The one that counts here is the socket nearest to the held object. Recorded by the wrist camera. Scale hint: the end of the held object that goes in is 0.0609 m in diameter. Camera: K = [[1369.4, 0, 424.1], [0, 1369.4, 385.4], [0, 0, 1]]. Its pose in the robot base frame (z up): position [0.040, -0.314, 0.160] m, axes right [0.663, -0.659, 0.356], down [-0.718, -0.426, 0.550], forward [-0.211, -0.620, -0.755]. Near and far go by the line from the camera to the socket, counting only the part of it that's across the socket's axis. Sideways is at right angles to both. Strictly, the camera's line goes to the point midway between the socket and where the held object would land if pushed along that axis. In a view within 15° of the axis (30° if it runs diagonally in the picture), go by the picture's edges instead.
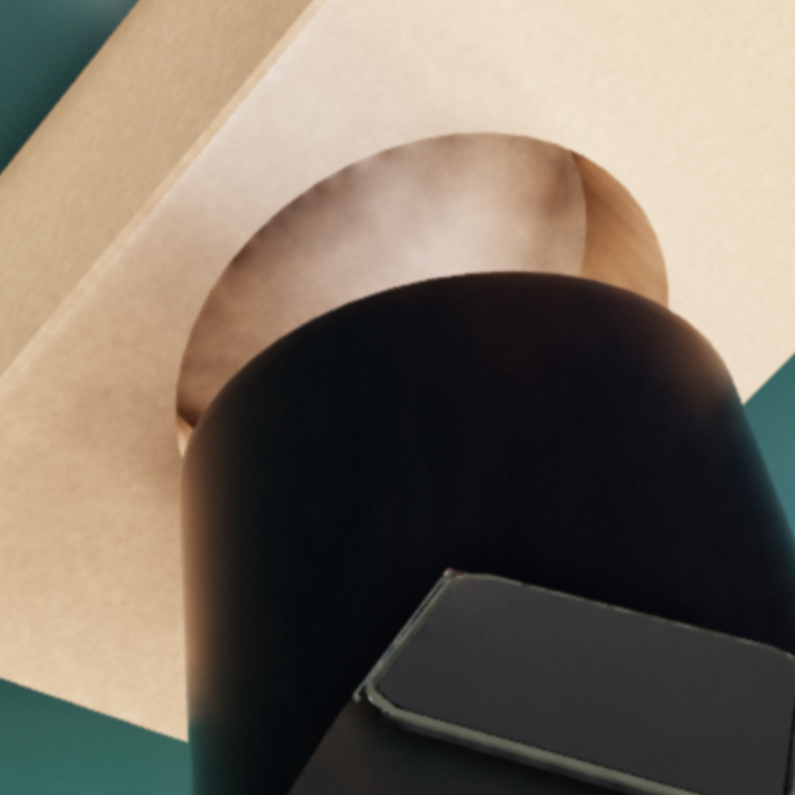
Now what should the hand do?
Tilt the held object's tail end 16 degrees right and 7 degrees toward the camera, pivoting on its leading end. Move the held object 3.3 mm right and 1.6 mm away from the camera. Then push it straight in.
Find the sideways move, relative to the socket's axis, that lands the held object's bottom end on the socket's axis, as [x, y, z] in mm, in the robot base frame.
[2.6, -2.6, 0.0]
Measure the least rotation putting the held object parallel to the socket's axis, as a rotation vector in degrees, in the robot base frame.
[-1, 18, 0]
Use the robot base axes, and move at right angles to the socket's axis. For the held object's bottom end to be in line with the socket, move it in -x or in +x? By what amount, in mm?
+x, 2.6 mm
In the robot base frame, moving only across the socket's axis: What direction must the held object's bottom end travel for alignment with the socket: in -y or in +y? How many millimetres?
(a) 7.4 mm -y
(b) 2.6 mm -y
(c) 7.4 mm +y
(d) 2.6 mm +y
b
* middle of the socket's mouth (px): (435, 376)
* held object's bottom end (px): (461, 469)
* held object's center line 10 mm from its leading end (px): (477, 545)
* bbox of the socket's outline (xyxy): [175, 133, 668, 577]
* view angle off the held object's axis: 54 degrees
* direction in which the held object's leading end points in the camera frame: [-0.15, -0.75, 0.65]
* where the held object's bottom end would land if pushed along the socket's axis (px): (406, 382)
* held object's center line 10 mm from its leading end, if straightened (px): (497, 527)
